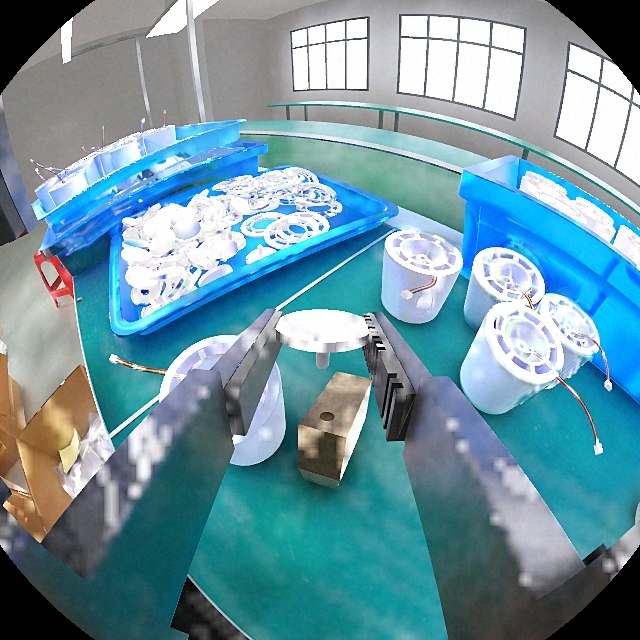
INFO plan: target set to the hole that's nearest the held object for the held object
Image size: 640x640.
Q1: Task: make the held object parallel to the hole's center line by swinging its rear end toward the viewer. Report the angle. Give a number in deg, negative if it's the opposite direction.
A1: 1
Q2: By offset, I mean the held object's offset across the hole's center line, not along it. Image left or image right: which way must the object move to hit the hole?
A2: Image right
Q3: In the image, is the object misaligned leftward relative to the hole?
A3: Yes
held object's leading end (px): (322, 367)
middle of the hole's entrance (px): (327, 416)
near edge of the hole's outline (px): (326, 421)
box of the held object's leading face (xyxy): [315, 364, 328, 370]
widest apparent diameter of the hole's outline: 15 px
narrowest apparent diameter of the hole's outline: 9 px
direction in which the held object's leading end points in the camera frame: [-0.02, 0.95, 0.30]
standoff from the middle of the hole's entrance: 22 mm
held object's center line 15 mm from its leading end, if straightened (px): (324, 327)
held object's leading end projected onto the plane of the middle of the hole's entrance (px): (319, 416)
